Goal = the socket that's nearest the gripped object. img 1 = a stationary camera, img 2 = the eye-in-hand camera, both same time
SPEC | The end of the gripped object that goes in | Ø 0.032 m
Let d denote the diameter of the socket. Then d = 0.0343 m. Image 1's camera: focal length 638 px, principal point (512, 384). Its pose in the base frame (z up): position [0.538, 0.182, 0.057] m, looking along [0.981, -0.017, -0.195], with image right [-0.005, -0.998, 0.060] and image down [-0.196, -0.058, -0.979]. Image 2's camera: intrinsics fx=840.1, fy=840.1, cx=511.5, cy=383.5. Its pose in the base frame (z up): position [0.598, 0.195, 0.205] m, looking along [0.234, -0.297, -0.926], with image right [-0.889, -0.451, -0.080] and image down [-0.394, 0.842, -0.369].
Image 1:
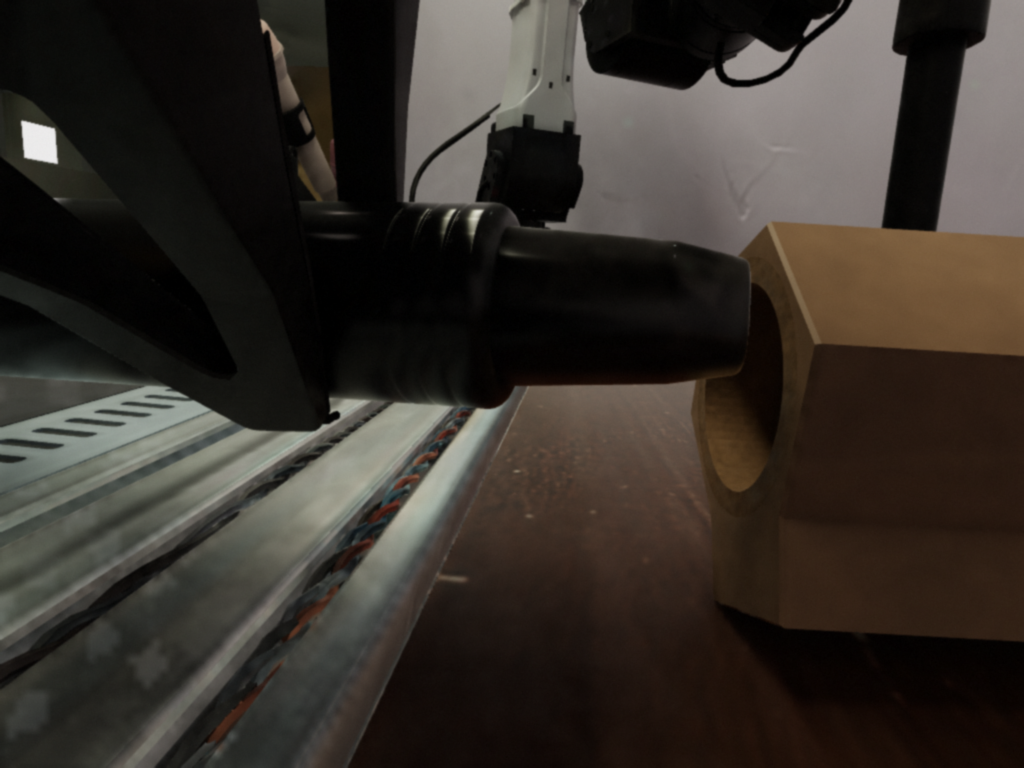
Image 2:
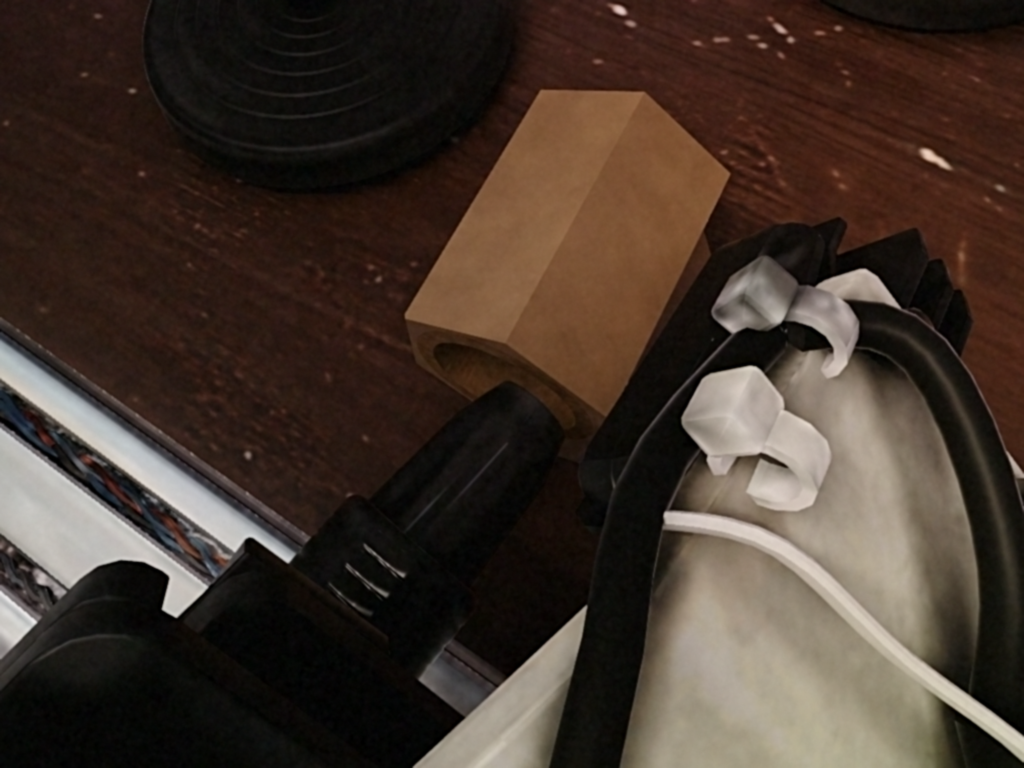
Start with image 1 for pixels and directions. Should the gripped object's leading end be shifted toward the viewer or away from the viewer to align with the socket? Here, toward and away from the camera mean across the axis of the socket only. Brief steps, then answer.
Image 1: leading end at (744, 317), socket at (737, 386)
Image 2: leading end at (537, 407), socket at (503, 388)
Let g be the gap along the axis, d the offset away from image 1's camera, and s the offset downward in image 1
s ≈ -10.7 mm
In image 1 it looks -0.2 mm out along the axis: 0.94 g + 0.34 d + 0.02 s = -0.2
In image 2 it looks 7.6 mm across the axis (right is positive): -0.93 d + 0.38 s = 7.6
Solving: g = 4.6 mm, d = -12.5 mm
=> away

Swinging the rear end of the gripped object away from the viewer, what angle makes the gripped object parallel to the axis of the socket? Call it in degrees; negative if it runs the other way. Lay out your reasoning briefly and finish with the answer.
If it were straight, the gripped object would be seen about 70° from end-on
It's seen about 83° from end-on
Its rear end leans 83 - 70 = 13° away from the viewer, so its leading end points toward the viewer
=> -13
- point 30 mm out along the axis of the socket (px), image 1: (557, 376)
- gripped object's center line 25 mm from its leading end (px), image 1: (572, 311)
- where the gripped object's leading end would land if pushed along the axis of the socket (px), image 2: (547, 387)
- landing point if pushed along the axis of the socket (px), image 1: (775, 319)

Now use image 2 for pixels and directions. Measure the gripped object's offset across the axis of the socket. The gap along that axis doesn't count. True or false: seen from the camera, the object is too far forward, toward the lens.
True

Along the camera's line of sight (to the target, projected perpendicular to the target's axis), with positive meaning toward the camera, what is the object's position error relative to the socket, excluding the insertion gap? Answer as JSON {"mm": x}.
{"mm": 14.4}
